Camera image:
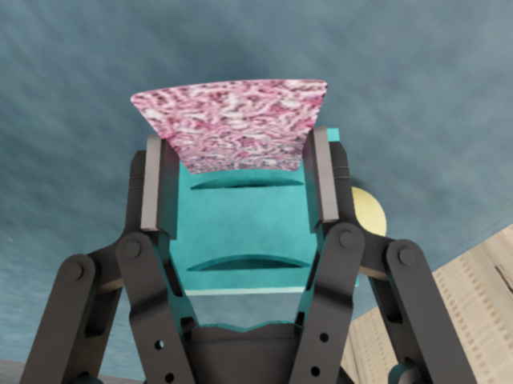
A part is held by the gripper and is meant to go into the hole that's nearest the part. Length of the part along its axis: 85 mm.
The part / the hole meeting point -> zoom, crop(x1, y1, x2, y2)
crop(110, 0, 390, 280)
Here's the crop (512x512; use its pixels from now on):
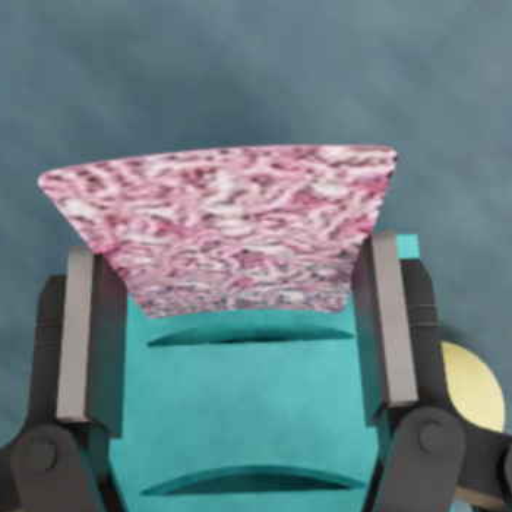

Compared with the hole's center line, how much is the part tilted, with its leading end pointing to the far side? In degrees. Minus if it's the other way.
9

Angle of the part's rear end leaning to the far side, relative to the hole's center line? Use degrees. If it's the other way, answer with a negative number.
-9

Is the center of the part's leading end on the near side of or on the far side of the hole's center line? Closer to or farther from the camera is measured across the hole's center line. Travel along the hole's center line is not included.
far side

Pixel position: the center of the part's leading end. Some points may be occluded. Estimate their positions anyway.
(246, 312)

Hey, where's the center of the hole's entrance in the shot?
(250, 331)

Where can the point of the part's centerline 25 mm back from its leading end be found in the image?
(240, 284)

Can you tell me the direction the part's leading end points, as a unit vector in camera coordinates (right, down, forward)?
[0.02, 0.21, 0.98]

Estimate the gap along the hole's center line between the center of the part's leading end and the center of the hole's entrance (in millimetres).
2.9

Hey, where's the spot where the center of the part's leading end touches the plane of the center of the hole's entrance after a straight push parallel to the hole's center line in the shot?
(246, 316)
